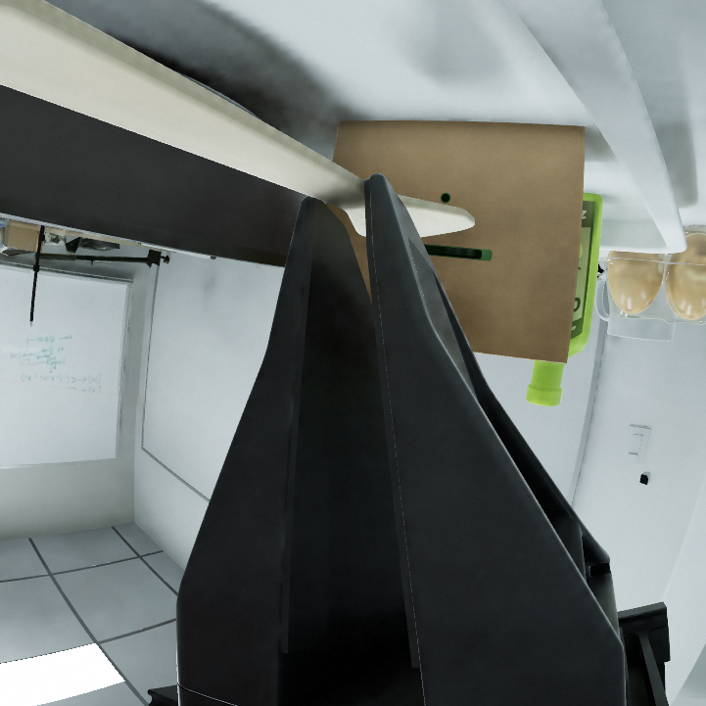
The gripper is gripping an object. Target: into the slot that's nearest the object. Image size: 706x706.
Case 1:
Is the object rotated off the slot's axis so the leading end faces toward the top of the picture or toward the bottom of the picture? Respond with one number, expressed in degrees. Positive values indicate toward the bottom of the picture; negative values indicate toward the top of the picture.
-2
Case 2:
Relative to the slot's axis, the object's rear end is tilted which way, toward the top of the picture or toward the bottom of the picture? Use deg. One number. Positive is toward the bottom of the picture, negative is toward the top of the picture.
2
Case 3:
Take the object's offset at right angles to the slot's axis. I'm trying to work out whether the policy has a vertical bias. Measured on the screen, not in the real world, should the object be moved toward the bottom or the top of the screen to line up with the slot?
Bottom
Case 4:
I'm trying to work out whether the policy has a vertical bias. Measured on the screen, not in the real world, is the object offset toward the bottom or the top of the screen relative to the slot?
Top
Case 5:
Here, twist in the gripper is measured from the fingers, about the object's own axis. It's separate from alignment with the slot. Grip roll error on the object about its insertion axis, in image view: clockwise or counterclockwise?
clockwise
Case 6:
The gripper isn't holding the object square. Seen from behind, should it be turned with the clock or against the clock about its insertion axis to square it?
It should be turned against the clock.
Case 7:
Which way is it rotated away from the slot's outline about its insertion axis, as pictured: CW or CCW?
CCW
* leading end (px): (431, 232)
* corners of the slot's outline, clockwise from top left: (400, 242), (482, 250), (481, 259), (399, 251)
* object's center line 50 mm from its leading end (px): (371, 203)
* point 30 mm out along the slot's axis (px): (416, 240)
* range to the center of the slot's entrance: 16.6 cm
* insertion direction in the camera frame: [0.35, 0.13, 0.93]
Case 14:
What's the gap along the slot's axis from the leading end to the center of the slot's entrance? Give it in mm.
Can't tell exactly when looking along the axis: about 12 to 30 mm. A look from the side would help.
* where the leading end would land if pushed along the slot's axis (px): (449, 242)
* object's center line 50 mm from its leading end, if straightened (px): (369, 196)
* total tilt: 2°
